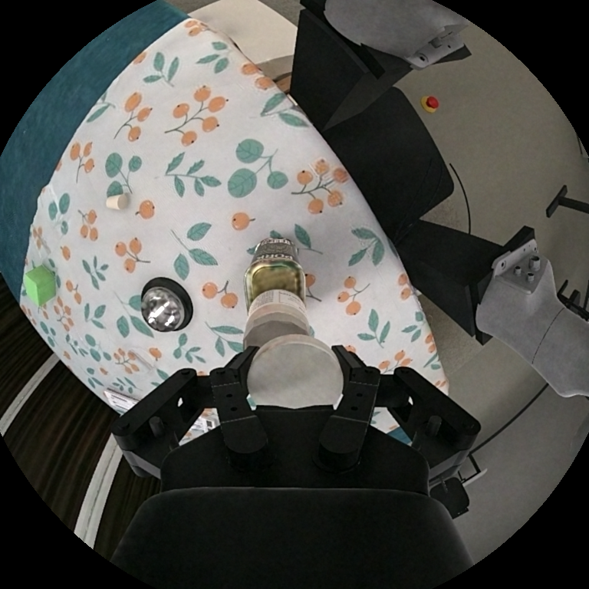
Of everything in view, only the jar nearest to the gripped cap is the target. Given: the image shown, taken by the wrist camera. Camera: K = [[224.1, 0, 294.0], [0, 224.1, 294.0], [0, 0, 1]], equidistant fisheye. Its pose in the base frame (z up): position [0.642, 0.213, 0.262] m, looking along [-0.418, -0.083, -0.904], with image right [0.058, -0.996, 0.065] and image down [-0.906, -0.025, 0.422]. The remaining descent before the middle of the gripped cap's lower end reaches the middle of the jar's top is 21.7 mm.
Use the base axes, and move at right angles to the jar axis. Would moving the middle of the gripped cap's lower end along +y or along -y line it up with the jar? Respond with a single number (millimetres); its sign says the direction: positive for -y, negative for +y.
-10.6
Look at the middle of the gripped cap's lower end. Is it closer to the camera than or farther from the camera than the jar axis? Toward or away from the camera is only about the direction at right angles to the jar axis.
Farther
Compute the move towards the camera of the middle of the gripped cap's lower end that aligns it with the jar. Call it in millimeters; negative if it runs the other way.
3.0
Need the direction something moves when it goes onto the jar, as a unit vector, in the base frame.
[0.00, 0.00, -1.00]
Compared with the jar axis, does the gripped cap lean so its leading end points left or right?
Right
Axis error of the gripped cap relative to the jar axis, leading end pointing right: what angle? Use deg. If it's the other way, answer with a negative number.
4
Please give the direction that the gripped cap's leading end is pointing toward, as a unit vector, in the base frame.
[-0.26, -0.09, -0.96]
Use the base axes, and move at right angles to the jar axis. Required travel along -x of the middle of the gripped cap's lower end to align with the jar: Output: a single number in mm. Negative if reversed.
-2.2
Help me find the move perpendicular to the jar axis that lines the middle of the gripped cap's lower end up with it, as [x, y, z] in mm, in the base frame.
[2.2, 10.6, 0.0]
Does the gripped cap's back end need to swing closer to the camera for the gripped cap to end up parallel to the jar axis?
No
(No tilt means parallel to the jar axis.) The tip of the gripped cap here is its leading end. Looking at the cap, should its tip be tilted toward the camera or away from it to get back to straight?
toward
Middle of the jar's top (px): (277, 350)
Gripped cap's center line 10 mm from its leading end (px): (295, 384)
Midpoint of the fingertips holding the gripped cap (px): (295, 359)
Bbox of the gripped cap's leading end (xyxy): [250, 334, 340, 410]
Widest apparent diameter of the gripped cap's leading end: 90 px
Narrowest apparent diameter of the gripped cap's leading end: 76 px
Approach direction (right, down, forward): [-0.06, -0.42, 0.90]
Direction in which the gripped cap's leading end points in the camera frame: [0.01, -0.17, 0.99]
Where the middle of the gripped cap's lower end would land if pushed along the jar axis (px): (293, 353)
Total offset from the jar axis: 10.8 mm
